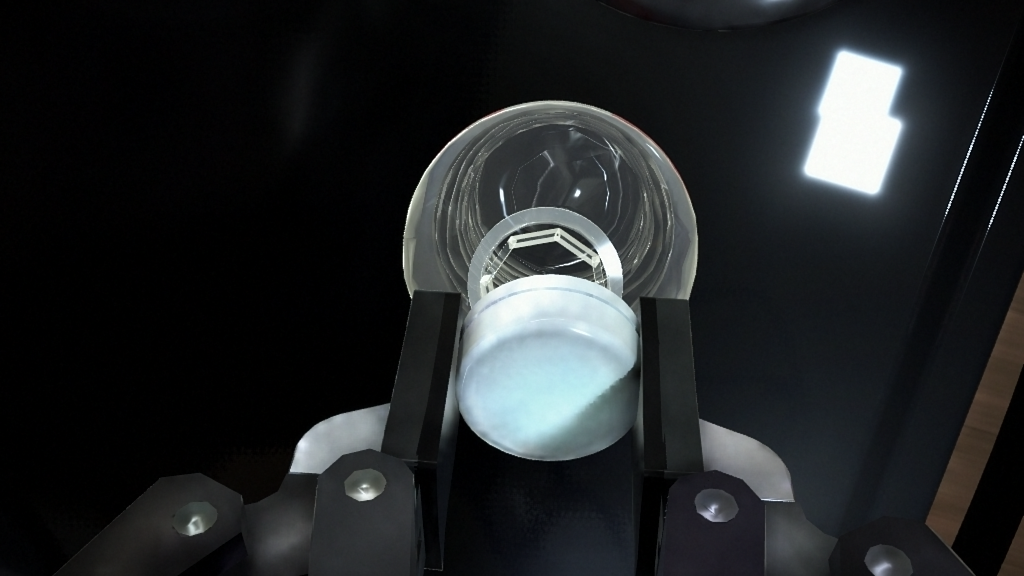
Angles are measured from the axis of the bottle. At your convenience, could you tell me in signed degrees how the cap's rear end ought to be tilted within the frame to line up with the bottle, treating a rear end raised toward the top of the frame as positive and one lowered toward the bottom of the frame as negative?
+25.8°
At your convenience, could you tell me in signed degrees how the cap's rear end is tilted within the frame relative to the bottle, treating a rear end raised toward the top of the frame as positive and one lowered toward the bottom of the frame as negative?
-25.8°
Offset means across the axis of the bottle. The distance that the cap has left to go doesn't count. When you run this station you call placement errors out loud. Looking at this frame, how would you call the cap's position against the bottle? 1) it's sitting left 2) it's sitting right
2
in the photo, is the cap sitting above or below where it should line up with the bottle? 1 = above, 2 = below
2
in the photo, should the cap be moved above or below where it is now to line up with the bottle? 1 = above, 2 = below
1
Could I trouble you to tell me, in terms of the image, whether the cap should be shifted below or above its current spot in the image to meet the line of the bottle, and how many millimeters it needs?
Above, 3 mm
